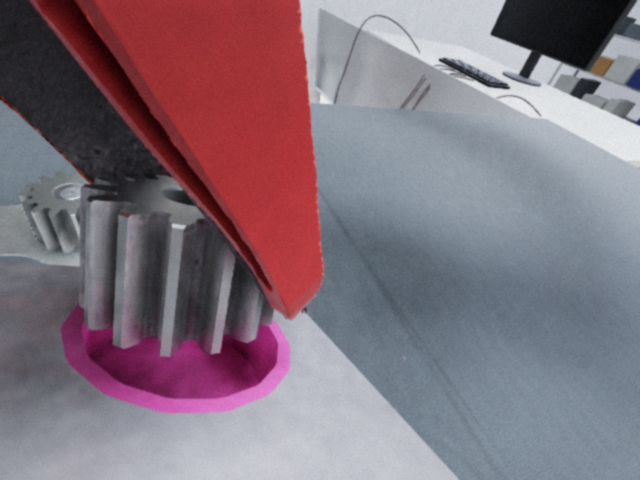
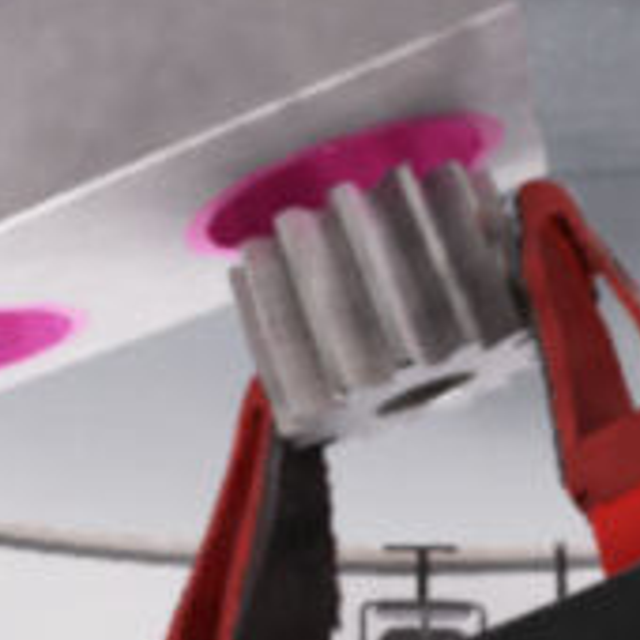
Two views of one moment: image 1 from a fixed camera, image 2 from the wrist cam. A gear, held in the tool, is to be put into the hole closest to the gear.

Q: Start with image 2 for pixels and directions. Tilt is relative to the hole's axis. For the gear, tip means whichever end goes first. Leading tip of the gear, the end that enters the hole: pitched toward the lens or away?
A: Away
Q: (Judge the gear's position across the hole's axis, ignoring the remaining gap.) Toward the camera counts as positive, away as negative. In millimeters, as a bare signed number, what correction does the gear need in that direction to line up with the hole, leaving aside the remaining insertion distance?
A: -3
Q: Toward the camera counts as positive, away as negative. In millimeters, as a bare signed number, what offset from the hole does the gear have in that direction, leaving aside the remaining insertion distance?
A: 3
